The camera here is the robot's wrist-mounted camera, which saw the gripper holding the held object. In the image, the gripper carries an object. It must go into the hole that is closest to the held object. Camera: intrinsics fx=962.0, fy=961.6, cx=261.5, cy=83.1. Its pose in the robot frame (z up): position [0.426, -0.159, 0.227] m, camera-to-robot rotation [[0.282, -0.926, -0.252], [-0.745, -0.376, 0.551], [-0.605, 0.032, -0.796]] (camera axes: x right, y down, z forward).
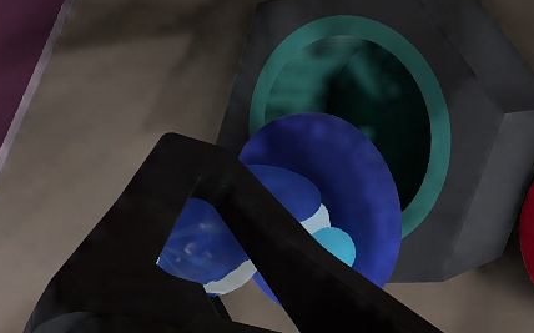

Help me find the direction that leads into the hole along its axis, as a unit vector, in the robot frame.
[0.00, 0.00, -1.00]

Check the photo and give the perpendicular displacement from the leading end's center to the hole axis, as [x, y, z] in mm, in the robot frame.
[14.4, 8.3, 0.0]

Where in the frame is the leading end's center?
(318, 212)

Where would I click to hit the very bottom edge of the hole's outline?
(361, 232)

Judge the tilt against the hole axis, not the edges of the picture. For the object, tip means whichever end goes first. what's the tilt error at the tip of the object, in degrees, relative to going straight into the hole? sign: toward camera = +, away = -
+5°

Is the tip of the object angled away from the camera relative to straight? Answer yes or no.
no

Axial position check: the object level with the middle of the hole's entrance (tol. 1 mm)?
no

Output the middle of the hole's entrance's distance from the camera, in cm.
22.9 cm

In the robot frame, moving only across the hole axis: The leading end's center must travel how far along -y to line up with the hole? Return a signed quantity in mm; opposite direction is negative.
-8

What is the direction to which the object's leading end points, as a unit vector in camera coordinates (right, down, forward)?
[0.67, -0.05, 0.74]

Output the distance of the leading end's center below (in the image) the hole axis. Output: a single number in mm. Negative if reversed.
17

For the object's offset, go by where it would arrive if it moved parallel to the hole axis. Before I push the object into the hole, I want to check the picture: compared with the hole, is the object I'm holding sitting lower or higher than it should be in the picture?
lower

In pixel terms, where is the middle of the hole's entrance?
(342, 134)

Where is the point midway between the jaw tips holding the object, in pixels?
(176, 197)

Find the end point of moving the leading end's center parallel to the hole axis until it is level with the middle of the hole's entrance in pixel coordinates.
(351, 204)
